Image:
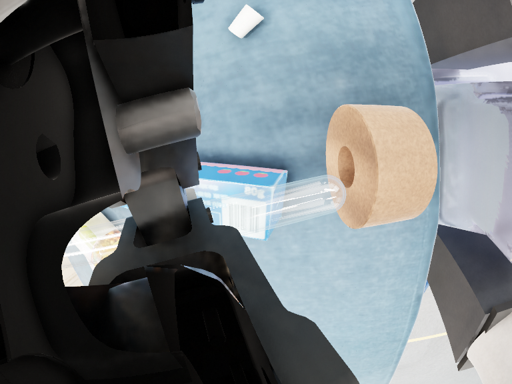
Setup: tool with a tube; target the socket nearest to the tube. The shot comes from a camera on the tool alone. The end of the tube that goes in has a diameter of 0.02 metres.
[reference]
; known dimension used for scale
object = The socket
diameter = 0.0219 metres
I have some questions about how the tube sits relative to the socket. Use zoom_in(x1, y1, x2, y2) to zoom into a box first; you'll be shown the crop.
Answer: zoom_in(200, 90, 410, 300)
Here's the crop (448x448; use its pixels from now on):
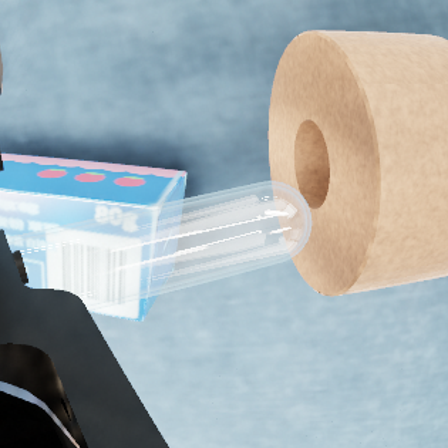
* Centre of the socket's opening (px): (310, 164)
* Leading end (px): (305, 213)
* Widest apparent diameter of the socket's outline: 90 px
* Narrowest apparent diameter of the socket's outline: 35 px
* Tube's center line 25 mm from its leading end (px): (214, 236)
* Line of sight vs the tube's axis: 62 degrees
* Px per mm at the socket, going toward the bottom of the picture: 4.1
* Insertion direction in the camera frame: [0.99, -0.10, 0.02]
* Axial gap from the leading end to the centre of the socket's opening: 1.1 mm
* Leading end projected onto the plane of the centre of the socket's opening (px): (309, 213)

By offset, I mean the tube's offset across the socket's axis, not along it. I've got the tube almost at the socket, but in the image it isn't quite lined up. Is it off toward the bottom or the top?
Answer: bottom

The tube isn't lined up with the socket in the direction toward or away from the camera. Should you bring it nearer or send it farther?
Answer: Nearer

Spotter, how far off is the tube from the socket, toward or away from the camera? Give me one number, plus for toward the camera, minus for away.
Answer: -3.5 mm

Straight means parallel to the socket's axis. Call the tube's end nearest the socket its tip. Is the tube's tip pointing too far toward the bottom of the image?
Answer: No

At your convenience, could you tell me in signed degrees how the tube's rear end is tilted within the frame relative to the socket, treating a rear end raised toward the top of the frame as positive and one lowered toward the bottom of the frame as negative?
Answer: -7°

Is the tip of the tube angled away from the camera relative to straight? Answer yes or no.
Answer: yes

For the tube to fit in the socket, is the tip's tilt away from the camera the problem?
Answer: Yes
